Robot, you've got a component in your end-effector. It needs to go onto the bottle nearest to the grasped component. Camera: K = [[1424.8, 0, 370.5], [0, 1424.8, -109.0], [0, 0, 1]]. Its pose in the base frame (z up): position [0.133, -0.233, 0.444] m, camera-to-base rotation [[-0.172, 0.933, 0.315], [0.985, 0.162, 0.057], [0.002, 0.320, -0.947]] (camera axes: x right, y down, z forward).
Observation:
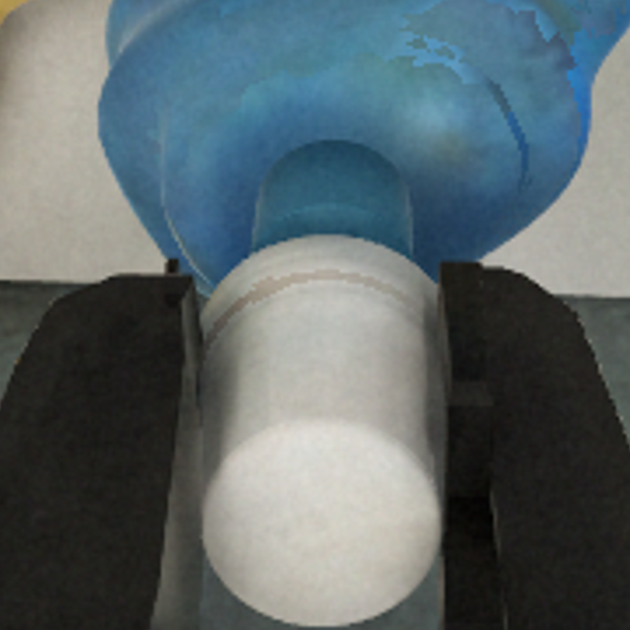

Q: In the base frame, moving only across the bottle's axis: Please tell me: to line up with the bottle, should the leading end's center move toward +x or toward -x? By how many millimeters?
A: -x, 7.1 mm

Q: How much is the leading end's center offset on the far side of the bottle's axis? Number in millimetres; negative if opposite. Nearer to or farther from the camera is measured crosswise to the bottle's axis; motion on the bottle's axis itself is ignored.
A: 7.1

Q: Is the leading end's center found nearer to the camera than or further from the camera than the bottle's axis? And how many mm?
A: further, 7.1 mm

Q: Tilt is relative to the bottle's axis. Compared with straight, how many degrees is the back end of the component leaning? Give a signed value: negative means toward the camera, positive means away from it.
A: -4°

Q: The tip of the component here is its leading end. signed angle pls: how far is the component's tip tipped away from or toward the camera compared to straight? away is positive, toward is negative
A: +4°

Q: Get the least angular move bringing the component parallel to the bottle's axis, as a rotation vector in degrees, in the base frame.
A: [0, 4, 0]

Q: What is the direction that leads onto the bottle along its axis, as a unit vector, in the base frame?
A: [0.00, 0.00, -1.00]

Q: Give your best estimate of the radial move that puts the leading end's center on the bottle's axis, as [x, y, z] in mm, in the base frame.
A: [-7.1, -0.9, 0.0]

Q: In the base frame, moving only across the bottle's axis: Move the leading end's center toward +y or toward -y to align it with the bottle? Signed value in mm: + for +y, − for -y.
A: -0.9

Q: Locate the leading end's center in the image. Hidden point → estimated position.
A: [327, 353]

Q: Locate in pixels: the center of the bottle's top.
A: [331, 278]

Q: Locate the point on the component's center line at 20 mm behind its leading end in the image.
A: [323, 494]

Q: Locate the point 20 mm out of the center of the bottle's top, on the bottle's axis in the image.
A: [325, 423]

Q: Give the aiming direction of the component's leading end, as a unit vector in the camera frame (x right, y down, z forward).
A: [-0.01, -0.25, 0.97]

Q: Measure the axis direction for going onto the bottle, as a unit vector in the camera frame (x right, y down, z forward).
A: [0.00, -0.32, 0.95]

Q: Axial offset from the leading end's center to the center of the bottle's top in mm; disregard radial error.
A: 1.5 mm

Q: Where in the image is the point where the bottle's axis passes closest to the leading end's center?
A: [330, 287]

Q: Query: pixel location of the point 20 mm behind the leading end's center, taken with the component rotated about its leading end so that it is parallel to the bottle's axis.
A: [321, 509]

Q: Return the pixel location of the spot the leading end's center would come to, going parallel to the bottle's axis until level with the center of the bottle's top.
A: [328, 343]

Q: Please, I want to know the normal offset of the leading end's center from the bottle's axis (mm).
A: 7.1 mm
